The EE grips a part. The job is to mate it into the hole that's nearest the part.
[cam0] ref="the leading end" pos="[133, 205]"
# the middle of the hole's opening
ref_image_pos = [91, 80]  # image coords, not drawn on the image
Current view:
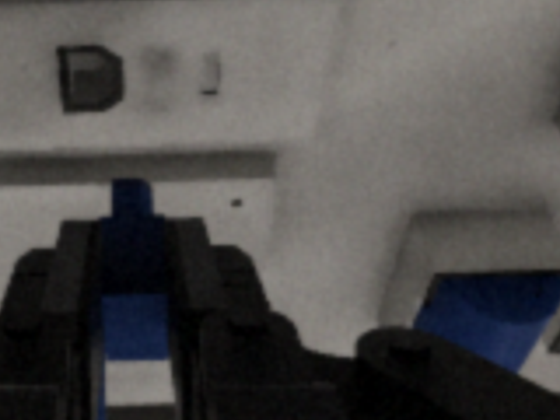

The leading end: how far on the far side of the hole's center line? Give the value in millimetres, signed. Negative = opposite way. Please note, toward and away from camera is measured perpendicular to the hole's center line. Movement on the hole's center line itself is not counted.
-0.2
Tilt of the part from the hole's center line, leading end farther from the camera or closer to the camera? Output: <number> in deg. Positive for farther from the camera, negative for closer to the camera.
4.3
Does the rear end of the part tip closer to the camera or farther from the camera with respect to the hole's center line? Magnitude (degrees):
closer, 4.3°
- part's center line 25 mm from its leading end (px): [136, 321]
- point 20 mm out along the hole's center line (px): [91, 152]
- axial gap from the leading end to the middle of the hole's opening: 33.4 mm
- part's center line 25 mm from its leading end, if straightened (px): [138, 326]
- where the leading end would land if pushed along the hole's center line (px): [127, 79]
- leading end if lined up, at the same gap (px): [91, 206]
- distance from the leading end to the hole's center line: 8.4 mm
